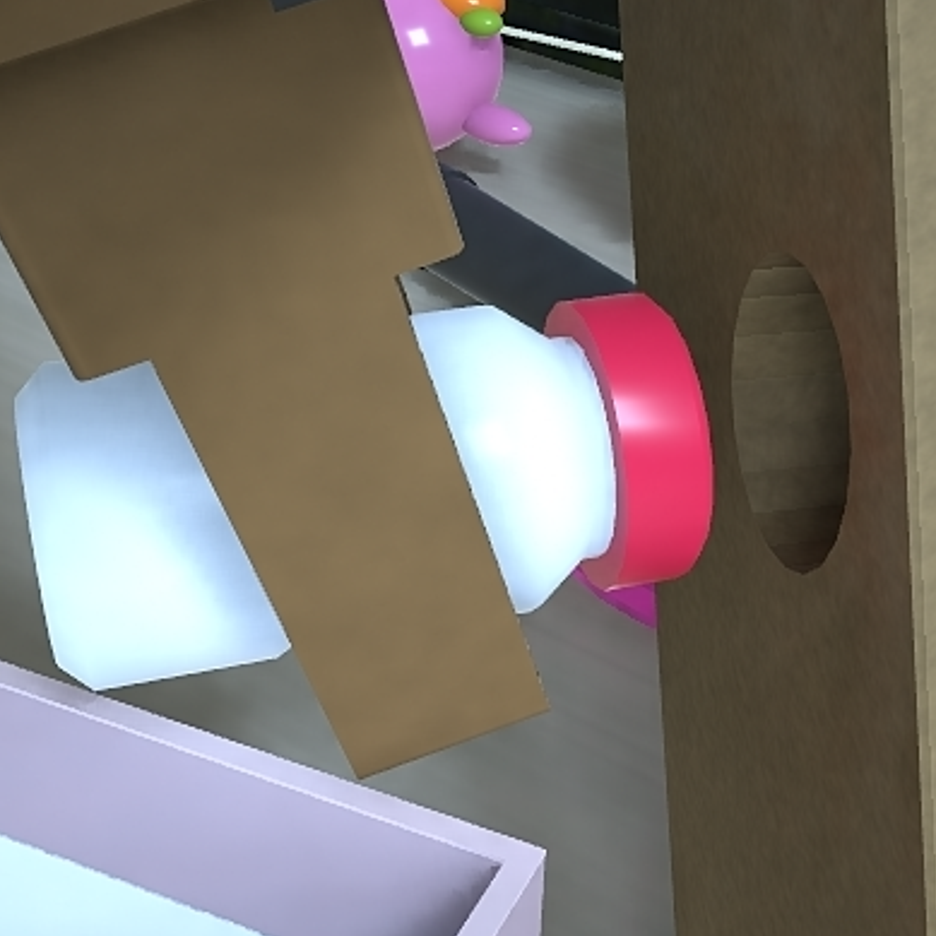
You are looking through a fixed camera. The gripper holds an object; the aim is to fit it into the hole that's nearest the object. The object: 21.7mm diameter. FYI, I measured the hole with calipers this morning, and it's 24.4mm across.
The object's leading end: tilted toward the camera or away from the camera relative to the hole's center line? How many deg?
1° away
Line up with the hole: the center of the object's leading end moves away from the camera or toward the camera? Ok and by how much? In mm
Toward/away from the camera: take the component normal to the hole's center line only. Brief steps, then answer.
Leading end at (665,433), hole at (786,413)
Gap along the axis ≈ 10.6 mm
Pushed straight in, it lands at (802,421)
Its miss has a component of 15.3 px toward the camera
Scale that way ≈ 4.8 px/mm
Offset = 15.3 / 4.8 = 3.2 mm
Answer: 3.2 mm away
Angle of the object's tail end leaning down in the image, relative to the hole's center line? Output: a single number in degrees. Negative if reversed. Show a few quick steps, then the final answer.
Leading end at (665,433)
30 mm back along its center line: (251,498)
If it were straight, that would be at (247,470)
The difference has a component of 27.9 px down in the image
At about 14.66 px/mm, that's 27.9 / 14.66 = 1.9 mm
Its tail end leans asin(1.9 / 30) = 4° that way, so its leading end points up in the image
Answer: +4
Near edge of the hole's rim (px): (849,407)
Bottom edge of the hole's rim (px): (799,574)
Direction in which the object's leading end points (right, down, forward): [0.95, -0.15, 0.28]
